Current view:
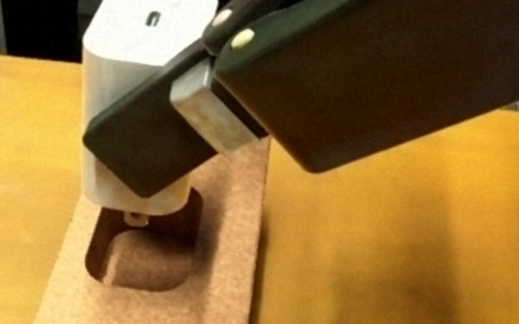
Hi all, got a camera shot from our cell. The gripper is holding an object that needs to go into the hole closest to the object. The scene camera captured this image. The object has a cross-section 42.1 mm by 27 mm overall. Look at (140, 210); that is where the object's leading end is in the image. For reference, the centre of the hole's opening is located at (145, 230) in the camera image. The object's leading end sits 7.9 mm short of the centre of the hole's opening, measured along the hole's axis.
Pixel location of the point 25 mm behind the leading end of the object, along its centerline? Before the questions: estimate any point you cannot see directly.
(145, 134)
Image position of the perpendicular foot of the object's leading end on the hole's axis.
(145, 209)
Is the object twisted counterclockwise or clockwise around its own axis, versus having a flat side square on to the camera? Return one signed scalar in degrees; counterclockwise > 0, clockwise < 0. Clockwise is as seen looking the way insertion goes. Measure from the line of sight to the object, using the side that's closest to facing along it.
-8.5
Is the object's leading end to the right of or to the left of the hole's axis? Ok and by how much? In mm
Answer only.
left, 1.5 mm
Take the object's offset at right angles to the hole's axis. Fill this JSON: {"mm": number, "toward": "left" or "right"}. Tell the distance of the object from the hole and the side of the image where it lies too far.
{"mm": 1.5, "toward": "left"}
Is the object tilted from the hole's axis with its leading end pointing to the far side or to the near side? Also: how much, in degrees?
near side, 4.6°
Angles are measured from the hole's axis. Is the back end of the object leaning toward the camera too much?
No
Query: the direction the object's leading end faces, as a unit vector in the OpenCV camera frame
[-0.01, 0.81, 0.58]
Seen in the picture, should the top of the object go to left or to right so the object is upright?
left
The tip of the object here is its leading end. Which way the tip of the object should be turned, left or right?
It should be turned to the right.
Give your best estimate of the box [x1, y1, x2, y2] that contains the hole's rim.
[85, 177, 203, 292]
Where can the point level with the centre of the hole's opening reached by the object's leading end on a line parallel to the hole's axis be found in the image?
(140, 230)
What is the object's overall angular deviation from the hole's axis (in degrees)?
5.6°
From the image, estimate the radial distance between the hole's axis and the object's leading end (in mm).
1.5 mm
